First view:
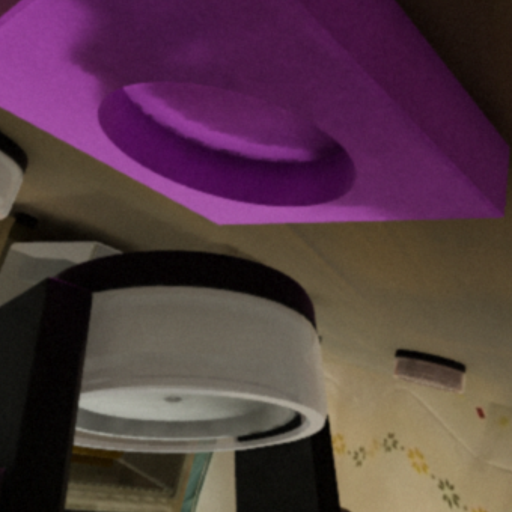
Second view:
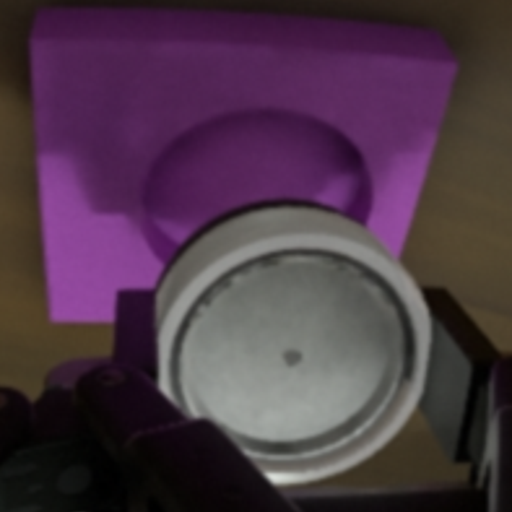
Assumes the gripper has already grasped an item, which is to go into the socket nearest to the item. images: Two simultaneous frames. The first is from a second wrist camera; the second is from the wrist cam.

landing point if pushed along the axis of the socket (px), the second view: (260, 216)

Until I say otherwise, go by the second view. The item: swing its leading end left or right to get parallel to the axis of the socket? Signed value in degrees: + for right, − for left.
5.2
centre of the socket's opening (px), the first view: (223, 156)

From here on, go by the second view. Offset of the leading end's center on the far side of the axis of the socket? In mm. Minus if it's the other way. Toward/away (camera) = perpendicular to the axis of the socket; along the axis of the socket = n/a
2.6
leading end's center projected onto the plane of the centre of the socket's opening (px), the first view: (219, 159)
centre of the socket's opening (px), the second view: (256, 208)
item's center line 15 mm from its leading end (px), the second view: (289, 350)
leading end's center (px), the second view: (277, 320)
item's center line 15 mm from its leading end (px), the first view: (173, 384)
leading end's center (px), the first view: (176, 312)
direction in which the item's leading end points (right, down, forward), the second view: [-0.04, -0.47, 0.88]
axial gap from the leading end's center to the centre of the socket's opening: 36.9 mm

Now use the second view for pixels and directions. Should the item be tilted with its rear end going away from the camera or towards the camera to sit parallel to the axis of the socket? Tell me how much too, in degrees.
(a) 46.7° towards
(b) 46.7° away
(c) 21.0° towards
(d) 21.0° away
d

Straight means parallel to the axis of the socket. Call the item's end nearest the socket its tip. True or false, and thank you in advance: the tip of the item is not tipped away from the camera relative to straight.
False
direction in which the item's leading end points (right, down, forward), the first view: [0.00, -0.81, 0.58]
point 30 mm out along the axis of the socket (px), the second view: (270, 291)
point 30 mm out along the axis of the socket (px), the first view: (188, 280)

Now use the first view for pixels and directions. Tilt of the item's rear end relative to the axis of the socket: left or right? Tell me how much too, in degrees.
13.4° right
